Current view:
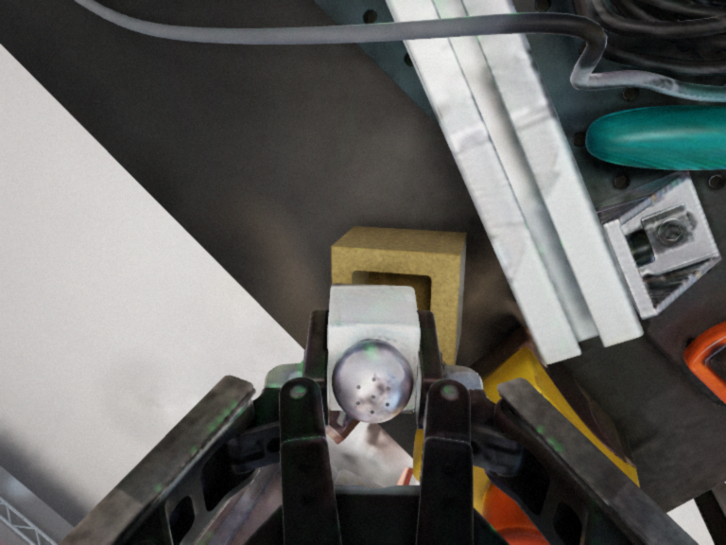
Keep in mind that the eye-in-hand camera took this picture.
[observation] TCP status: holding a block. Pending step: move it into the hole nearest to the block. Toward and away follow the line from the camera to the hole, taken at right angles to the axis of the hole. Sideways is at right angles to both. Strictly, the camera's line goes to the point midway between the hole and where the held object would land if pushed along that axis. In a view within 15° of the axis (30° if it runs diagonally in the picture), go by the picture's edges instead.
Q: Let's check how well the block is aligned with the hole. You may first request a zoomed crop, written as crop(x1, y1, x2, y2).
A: crop(180, 230, 470, 520)
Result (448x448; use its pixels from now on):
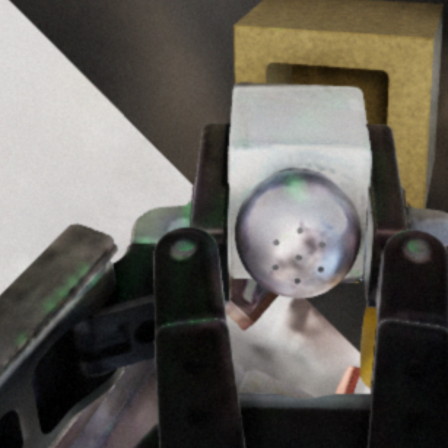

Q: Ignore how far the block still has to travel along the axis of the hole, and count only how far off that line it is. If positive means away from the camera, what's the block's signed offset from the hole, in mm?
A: +2.9 mm

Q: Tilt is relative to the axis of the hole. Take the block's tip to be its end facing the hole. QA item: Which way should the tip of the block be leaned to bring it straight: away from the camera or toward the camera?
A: The tip should be leaned 13.4° toward the camera.

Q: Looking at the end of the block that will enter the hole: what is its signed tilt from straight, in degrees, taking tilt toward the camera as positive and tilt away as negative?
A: -13.4°

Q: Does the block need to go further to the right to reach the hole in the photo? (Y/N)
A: Y

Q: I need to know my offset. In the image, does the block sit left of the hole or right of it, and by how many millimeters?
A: Left of it, 4.5 mm

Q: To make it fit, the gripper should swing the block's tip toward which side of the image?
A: Right

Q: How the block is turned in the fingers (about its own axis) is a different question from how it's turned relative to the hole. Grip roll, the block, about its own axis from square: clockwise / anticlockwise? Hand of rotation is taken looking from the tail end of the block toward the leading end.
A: clockwise

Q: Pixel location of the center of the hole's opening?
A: [325, 124]

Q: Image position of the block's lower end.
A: [295, 145]

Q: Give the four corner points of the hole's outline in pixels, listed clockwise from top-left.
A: [266, 61], [389, 70], [384, 187], [266, 174]

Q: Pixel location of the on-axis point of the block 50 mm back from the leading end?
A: [297, 205]

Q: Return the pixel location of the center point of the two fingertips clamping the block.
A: [296, 154]

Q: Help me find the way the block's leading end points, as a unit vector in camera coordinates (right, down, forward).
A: [0.01, -0.16, 0.99]

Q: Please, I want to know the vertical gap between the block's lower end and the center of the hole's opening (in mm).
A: 16.0 mm

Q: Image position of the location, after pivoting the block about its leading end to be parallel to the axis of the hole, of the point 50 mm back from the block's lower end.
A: [243, 232]
